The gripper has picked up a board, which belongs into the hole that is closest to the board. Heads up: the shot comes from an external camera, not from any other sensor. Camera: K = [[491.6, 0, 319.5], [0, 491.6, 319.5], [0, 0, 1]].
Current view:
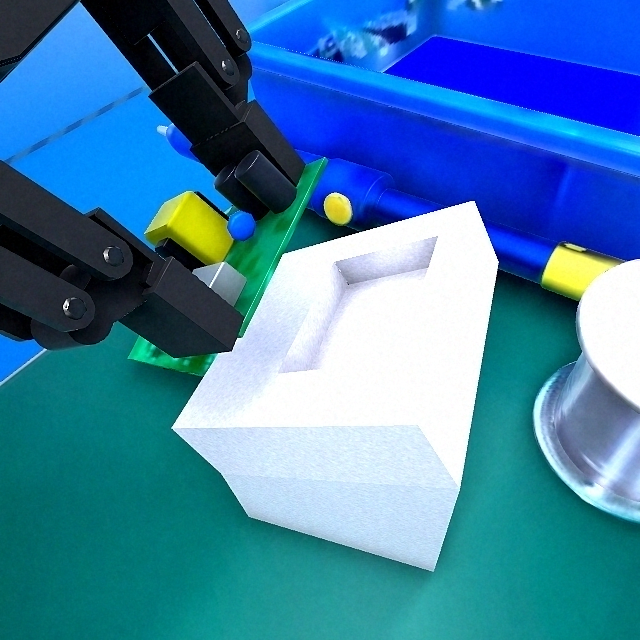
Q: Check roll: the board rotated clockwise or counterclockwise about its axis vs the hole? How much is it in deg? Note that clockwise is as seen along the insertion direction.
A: 11° clockwise
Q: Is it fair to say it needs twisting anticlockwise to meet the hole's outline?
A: Yes
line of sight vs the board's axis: 68°
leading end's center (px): [242, 254]
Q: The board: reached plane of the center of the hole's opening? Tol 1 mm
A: no
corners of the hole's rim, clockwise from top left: [334, 261], [438, 235], [399, 361], [277, 373]
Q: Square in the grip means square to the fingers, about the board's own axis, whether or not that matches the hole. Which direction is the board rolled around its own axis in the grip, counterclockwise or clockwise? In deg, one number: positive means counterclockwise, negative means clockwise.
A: -9
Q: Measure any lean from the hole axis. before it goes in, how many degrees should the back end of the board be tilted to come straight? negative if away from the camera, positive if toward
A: -4°
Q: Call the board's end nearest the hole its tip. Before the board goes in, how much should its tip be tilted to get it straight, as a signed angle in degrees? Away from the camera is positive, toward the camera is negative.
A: -4°
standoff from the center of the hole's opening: 33.7 mm
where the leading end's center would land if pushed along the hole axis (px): [312, 348]
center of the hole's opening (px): [360, 302]
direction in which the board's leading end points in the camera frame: [0.64, 0.53, 0.55]
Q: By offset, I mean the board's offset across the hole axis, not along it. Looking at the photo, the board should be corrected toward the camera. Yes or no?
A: No
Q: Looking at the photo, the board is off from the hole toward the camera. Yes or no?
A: Yes
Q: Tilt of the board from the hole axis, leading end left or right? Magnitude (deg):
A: 13° right
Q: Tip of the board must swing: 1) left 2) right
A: 1
